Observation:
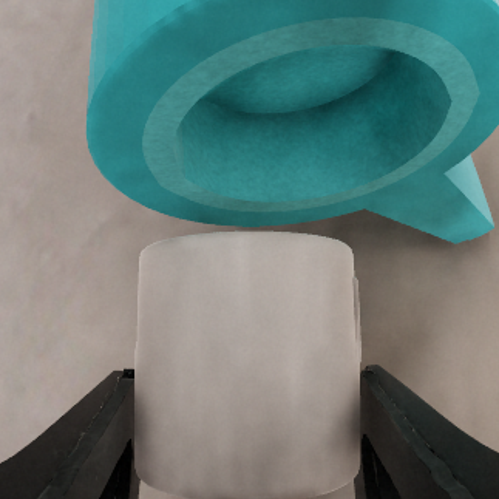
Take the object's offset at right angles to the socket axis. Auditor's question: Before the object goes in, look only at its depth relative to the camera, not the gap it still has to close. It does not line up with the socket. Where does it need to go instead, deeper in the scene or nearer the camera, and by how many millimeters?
Nearer the camera, 22.7 mm

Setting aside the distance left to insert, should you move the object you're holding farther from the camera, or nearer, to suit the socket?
Nearer

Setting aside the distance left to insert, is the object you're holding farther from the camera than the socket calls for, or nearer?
Farther

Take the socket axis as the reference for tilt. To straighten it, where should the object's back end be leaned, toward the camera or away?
It should be leaned toward the camera.

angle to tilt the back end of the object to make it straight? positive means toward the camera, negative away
+6.8°

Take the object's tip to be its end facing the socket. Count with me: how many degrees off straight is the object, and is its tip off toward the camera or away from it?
6.8 degrees, toward the camera.

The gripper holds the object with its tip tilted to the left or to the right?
The tip is tilted to the right.

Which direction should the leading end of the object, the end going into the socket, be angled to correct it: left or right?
left

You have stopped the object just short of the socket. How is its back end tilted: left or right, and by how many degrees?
Left, 7.3°

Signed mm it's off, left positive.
15.5 mm
